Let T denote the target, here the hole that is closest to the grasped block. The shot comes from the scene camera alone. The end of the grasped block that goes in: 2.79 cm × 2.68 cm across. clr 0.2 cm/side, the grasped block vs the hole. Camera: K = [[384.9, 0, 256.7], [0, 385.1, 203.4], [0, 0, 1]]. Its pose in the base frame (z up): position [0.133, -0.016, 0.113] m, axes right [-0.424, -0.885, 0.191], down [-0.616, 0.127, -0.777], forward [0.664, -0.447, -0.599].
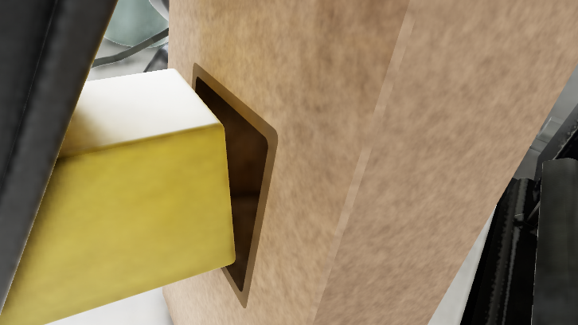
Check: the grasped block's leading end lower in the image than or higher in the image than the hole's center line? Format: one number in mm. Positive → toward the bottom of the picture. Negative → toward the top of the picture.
-3.5
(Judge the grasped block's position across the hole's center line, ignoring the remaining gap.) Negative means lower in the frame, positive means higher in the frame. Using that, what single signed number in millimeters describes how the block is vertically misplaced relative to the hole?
+3.5 mm
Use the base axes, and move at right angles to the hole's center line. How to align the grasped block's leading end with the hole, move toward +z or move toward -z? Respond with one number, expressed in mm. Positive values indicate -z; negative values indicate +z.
+4.5
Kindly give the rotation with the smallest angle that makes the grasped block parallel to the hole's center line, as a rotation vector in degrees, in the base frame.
[11, 0, 2]
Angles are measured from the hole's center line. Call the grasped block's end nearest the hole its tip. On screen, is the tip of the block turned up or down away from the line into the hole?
up
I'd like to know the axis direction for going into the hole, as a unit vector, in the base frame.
[0.00, -1.00, 0.00]
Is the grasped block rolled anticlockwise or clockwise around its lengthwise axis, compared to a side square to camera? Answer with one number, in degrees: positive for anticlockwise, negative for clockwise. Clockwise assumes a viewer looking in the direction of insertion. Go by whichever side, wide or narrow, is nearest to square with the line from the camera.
-31
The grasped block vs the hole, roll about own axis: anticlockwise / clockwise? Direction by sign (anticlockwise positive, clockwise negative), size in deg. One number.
0
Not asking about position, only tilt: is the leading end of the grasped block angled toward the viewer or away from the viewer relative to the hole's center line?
Toward
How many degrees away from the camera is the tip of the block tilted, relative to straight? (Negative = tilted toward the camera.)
-8°
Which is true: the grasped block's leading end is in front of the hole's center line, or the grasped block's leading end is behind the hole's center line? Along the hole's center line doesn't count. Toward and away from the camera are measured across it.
In front
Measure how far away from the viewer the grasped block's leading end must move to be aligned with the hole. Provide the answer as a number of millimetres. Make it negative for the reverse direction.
+2.9
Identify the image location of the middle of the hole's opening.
(218, 179)
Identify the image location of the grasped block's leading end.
(206, 162)
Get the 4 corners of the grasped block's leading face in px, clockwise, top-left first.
(176, 66), (226, 123), (237, 265), (194, 184)
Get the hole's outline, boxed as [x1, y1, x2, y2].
[188, 74, 269, 294]
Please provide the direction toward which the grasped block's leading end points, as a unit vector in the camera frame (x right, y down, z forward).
[0.92, -0.26, 0.30]
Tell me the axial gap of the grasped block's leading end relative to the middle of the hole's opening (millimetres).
3.0 mm
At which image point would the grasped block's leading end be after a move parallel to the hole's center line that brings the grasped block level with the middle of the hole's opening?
(221, 160)
